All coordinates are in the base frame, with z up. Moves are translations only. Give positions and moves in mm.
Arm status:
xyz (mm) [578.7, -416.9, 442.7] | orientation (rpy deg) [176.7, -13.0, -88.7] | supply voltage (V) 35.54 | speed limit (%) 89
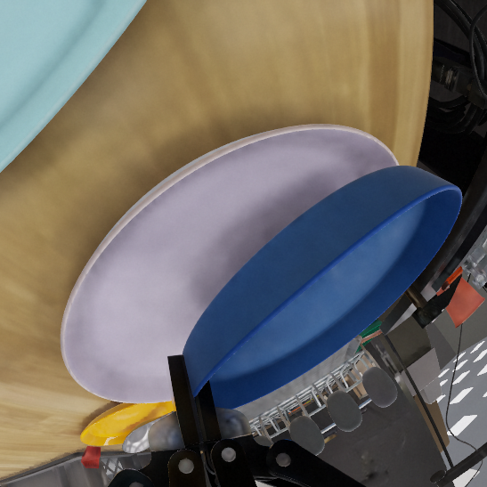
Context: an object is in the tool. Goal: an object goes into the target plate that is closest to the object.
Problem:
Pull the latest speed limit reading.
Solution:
89%
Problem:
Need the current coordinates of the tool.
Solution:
[578.7, -416.9, 442.7]
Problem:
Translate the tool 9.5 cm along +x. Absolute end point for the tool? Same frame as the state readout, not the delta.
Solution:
[673.7, -416.9, 442.7]
